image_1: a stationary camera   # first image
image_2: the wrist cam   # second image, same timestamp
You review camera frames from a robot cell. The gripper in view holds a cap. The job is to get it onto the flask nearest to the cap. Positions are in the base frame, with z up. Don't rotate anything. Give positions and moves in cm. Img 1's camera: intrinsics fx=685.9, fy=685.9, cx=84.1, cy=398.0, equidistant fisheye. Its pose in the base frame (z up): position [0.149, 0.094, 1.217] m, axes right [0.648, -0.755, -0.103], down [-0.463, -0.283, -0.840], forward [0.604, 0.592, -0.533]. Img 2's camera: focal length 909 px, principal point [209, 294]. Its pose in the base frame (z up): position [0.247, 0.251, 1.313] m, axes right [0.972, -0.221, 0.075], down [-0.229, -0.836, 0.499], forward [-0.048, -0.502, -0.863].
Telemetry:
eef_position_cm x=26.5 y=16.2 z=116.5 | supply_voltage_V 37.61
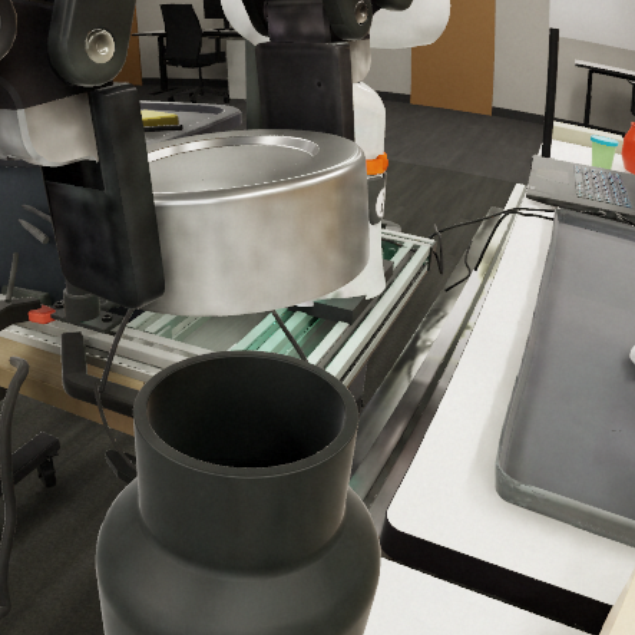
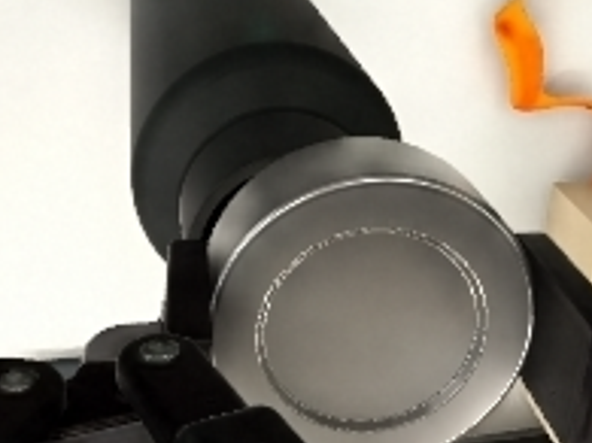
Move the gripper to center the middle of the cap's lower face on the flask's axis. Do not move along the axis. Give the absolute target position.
x=25.7 y=15.4 z=116.5
